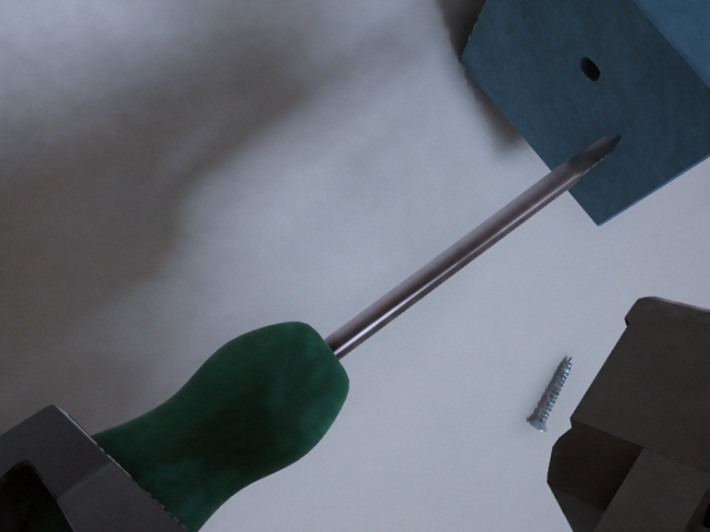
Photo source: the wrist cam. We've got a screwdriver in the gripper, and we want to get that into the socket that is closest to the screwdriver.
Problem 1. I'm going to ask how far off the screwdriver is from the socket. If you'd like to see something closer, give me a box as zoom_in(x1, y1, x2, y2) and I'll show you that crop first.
zoom_in(440, 0, 710, 270)
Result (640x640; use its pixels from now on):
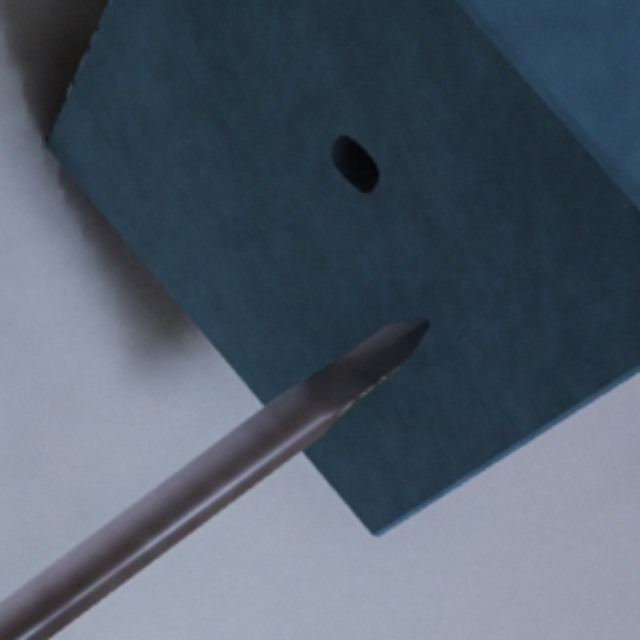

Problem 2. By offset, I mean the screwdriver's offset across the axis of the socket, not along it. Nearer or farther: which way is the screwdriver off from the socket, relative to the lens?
Nearer

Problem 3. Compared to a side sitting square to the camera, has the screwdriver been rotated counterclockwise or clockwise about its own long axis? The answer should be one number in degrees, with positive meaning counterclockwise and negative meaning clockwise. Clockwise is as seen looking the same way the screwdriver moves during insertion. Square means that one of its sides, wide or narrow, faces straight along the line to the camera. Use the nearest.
4

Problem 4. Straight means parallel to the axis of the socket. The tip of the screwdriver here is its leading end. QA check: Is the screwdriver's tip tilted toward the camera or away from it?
The tip is tilted 2° toward the camera.

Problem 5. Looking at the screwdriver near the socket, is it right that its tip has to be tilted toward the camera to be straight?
No
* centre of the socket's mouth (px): [354, 164]
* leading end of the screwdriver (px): [426, 321]
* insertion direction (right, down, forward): [0.78, -0.60, 0.17]
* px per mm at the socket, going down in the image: 11.2

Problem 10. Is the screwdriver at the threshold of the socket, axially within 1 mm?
no
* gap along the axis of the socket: 5.2 mm
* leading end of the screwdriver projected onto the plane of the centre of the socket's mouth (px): [469, 288]
